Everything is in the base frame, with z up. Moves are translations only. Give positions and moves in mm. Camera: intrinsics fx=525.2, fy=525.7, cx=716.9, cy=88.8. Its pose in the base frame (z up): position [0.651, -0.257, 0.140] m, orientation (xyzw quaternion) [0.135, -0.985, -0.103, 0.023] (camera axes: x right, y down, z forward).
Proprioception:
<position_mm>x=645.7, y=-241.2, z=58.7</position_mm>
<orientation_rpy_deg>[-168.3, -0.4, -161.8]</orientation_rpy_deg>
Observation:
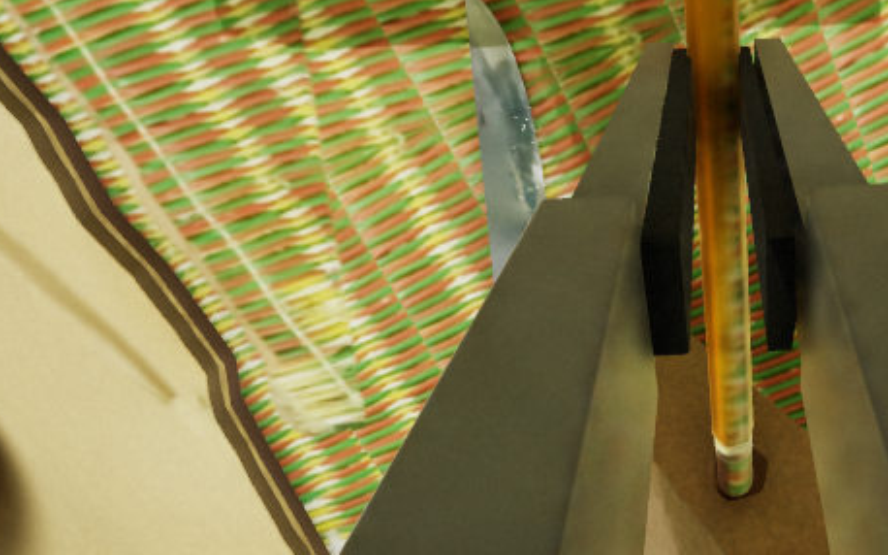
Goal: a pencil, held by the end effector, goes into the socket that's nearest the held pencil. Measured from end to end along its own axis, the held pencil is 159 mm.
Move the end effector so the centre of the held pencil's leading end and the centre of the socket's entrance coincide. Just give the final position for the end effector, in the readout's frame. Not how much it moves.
x=644.7, y=-239.6, z=54.4
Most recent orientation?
[-168.3, -0.4, -161.8]
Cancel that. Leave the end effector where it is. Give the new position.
x=645.7, y=-241.2, z=58.7
